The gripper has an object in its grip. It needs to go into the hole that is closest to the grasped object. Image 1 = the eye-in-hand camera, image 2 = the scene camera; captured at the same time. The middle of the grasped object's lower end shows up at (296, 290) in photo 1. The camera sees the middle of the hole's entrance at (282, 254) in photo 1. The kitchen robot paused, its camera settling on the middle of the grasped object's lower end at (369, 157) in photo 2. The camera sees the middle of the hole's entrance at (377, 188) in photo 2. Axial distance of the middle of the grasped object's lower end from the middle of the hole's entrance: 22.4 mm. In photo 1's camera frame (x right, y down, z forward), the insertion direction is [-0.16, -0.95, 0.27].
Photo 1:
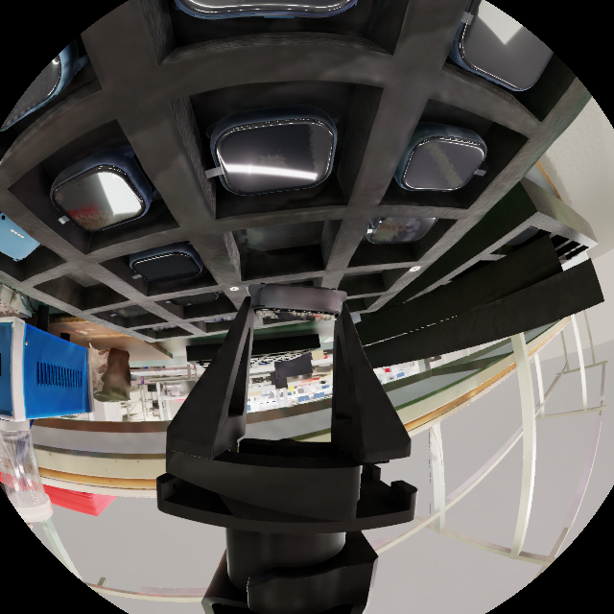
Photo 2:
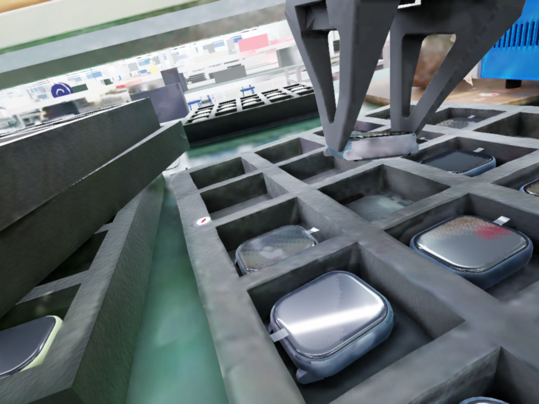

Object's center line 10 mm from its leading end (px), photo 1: (295, 308)
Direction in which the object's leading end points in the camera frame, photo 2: [0.07, 0.96, 0.26]
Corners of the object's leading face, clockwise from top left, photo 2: (328, 158), (380, 152), (415, 156), (355, 163)
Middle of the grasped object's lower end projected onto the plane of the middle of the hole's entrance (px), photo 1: (290, 253)

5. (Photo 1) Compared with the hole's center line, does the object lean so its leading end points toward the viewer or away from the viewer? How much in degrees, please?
Toward, 6 deg
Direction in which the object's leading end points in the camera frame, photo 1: [0.05, -0.99, 0.16]

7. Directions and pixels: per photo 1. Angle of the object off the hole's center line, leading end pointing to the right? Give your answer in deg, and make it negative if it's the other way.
12

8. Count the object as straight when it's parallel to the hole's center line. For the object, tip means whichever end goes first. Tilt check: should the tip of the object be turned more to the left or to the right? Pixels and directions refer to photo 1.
left
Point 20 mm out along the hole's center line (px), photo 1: (287, 287)
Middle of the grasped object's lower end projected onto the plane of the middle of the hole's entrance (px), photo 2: (372, 190)
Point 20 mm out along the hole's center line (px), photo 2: (375, 159)

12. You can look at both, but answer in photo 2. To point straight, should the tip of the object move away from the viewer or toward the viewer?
away
